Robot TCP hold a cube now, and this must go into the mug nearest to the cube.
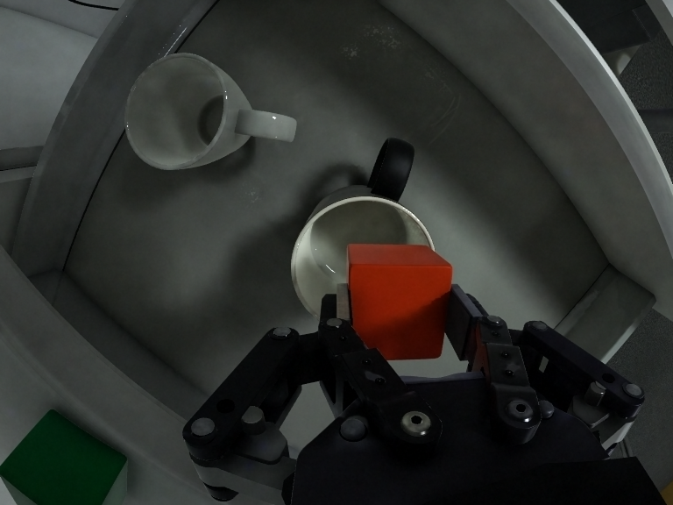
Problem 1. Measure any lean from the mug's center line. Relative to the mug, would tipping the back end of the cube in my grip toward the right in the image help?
No
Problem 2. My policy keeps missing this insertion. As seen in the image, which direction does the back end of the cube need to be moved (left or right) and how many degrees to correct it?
Left, 2 degrees
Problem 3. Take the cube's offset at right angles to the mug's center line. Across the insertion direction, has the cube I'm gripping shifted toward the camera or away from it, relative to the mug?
It has shifted away from the camera.
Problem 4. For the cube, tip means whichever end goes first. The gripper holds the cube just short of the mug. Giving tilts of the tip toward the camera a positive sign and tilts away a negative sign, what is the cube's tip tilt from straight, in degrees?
-4°
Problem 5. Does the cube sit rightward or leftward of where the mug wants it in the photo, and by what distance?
Rightward, 10.3 mm
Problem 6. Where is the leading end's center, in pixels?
(385, 284)
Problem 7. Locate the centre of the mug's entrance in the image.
(364, 270)
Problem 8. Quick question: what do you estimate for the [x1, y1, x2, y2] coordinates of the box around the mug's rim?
[295, 201, 432, 331]
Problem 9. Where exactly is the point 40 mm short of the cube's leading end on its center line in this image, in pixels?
(396, 308)
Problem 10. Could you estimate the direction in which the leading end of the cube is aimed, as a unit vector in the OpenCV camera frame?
[0.00, -0.22, 0.98]
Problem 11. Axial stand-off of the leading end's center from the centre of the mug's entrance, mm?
3.2 mm
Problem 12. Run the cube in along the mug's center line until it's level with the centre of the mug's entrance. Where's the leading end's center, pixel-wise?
(385, 282)
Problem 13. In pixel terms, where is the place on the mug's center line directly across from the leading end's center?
(364, 272)
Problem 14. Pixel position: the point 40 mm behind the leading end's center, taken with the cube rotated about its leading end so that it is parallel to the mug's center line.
(395, 313)
